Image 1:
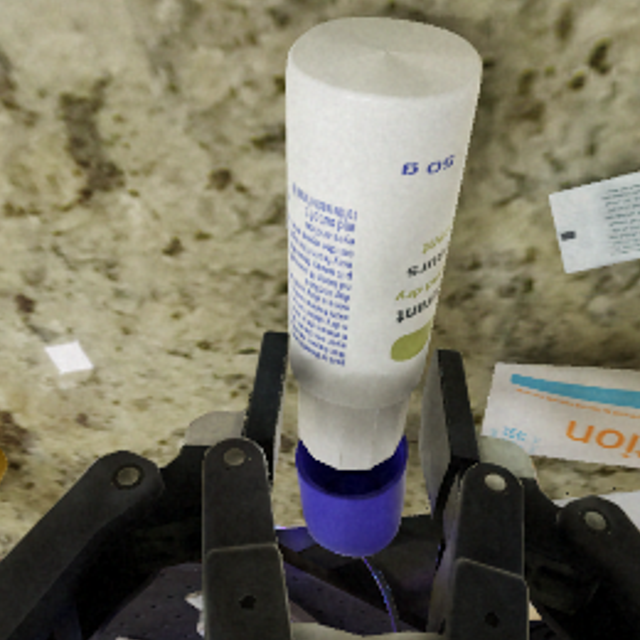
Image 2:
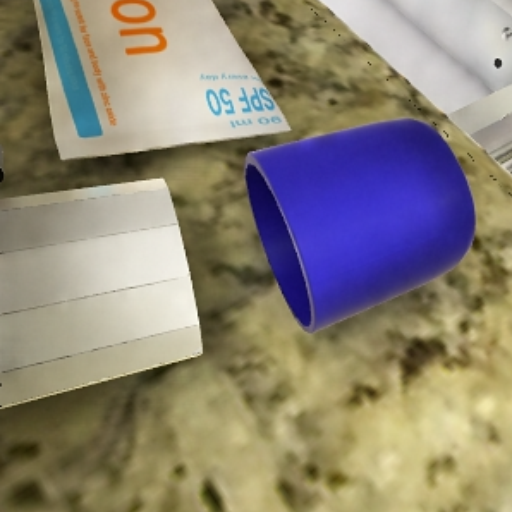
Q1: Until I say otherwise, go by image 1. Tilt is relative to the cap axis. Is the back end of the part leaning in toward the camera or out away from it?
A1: toward

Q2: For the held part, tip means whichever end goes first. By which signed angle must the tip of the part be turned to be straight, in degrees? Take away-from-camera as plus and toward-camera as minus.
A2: -6°

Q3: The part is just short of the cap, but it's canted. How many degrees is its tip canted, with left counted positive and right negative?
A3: +4°

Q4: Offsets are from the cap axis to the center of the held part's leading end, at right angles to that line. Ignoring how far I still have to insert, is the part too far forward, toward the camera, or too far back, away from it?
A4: It's too far forward.
